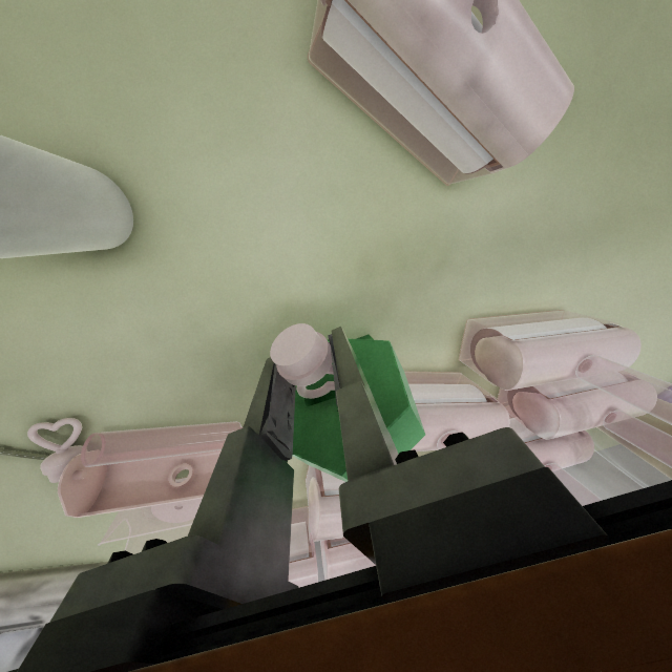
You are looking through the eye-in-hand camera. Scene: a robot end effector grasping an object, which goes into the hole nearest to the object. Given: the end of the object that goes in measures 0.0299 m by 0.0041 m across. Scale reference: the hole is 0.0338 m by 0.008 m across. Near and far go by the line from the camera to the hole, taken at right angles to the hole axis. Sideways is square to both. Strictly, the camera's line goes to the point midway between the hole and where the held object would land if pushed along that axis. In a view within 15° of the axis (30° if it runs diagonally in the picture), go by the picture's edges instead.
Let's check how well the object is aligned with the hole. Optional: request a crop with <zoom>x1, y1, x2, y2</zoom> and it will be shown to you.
<zoom>240, 300, 410, 470</zoom>
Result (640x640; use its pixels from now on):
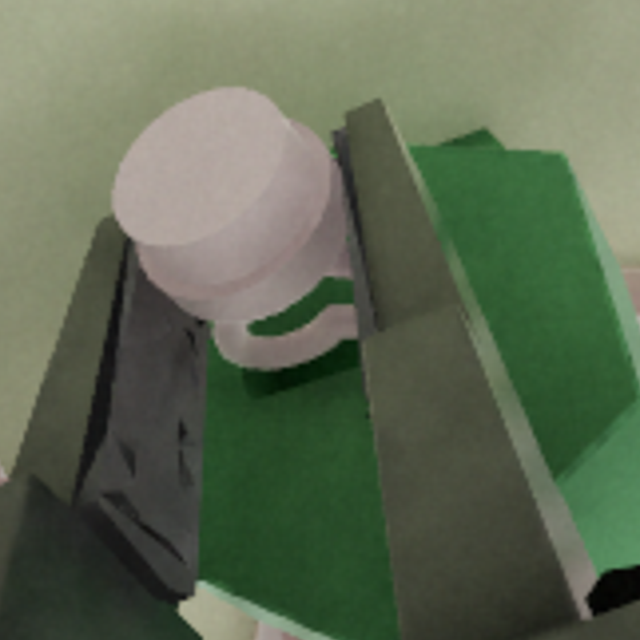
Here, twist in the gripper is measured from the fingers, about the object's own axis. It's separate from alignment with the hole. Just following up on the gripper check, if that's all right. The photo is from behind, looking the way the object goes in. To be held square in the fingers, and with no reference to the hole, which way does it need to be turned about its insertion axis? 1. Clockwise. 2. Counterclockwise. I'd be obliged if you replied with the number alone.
2
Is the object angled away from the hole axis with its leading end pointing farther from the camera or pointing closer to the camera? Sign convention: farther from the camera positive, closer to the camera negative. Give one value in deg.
5
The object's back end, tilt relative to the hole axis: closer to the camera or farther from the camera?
closer
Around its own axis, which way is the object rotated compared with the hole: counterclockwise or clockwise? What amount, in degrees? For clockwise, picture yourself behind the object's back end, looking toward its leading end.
0°
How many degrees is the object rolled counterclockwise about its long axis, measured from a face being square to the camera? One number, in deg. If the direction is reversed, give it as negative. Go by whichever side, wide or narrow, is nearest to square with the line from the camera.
-30
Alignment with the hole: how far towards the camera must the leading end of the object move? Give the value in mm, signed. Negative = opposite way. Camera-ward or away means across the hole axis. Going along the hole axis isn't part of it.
-1.9
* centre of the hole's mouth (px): [355, 340]
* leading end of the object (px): [352, 340]
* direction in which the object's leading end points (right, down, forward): [0.37, 0.59, 0.71]
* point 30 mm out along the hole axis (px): [234, 207]
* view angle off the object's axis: 35°
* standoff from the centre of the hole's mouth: 2.6 mm
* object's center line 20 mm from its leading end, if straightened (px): [274, 255]
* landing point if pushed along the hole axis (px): [361, 350]
